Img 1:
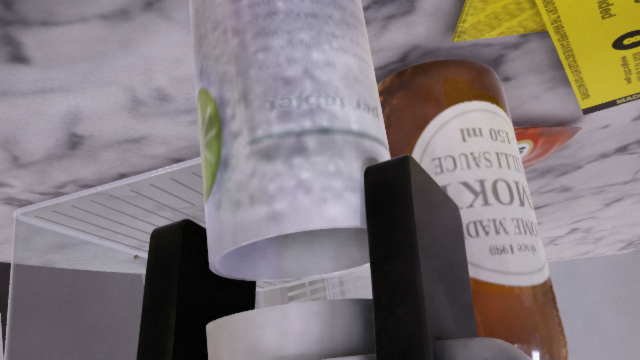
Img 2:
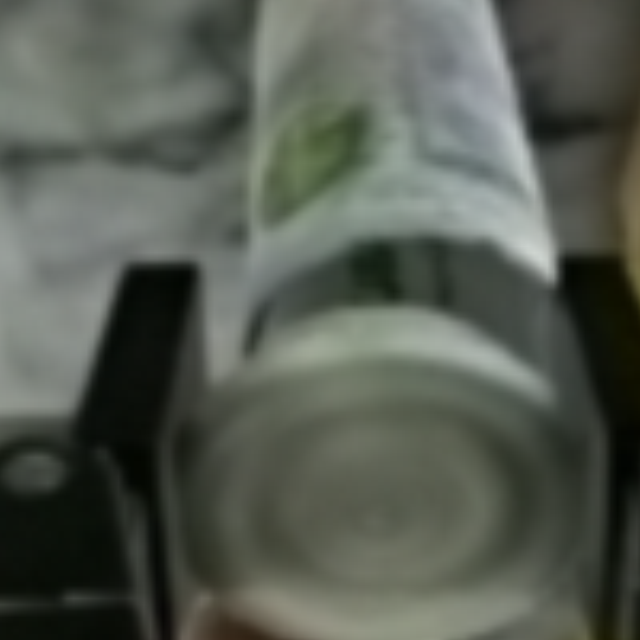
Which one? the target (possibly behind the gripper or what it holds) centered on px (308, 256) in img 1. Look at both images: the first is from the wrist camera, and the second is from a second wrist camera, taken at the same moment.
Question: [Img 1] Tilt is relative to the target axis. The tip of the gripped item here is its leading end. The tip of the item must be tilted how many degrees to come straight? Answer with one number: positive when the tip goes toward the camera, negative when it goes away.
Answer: -2°
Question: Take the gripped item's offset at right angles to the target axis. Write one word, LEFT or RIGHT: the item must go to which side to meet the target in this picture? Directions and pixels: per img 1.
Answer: RIGHT
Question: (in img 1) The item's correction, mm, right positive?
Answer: 2.6 mm
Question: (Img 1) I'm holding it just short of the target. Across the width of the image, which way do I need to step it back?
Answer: To the right.
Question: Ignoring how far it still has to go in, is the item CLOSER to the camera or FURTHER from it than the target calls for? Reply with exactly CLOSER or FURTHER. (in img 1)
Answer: FURTHER
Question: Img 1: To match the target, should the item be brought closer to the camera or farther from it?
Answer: Closer
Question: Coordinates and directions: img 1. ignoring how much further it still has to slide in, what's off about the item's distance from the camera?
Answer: it's too far
